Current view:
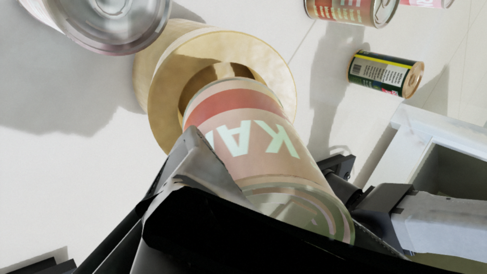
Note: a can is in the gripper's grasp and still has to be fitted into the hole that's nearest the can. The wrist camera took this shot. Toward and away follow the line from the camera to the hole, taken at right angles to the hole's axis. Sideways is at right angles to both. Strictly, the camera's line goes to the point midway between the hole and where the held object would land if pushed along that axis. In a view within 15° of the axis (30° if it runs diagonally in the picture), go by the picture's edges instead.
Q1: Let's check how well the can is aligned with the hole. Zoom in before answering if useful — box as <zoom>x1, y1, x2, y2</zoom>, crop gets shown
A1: <zoom>140, 20, 340, 220</zoom>
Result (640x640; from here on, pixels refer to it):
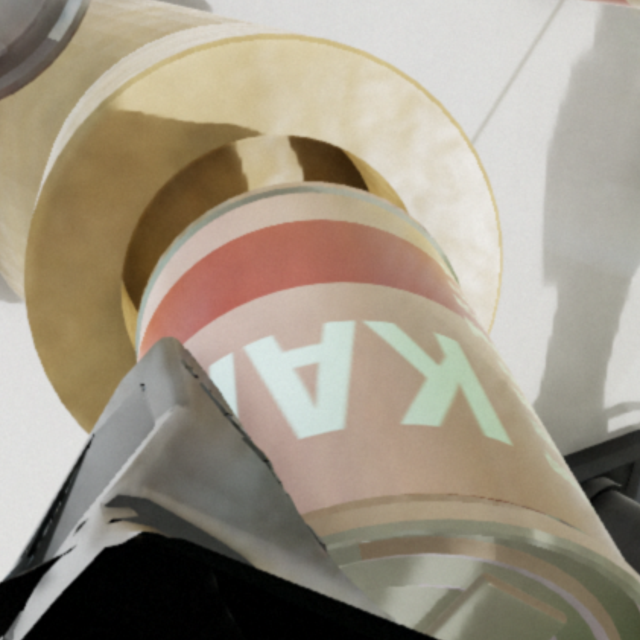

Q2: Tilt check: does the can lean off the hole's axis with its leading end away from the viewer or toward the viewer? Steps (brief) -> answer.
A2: Leading end at [303, 339]
50 mm back along its center line: [346, 536]
If it were straight, that would be at [390, 488]
The difference has a component of 21.5 px away from the viewer
At about 7.16 px/mm, that's 21.5 / 7.16 = 3.0 mm
Its tail end leans asin(3.0 / 50) = 3° that way, so its leading end points toward the viewer
Answer: Toward

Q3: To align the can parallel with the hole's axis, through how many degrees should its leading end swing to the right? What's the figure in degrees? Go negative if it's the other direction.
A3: -8

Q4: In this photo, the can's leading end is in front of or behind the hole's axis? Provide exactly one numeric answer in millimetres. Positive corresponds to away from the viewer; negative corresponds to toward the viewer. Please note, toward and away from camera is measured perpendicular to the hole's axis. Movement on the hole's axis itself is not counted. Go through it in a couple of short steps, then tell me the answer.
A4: Leading end at [303, 339], hole at [277, 291]
Gap along the axis ≈ 19.4 mm
Pushed straight in, it lands at [281, 303]
Its miss has a component of 12.2 px away from the viewer
Scale that way ≈ 5.18 px/mm
Offset = 12.2 / 5.18 = 2.4 mm
Answer: 2.4

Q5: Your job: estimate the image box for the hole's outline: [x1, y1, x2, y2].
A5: [121, 134, 422, 430]

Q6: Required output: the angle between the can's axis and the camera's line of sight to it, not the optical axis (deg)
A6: 28

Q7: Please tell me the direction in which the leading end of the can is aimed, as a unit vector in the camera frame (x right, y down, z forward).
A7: [-0.13, -0.49, 0.86]
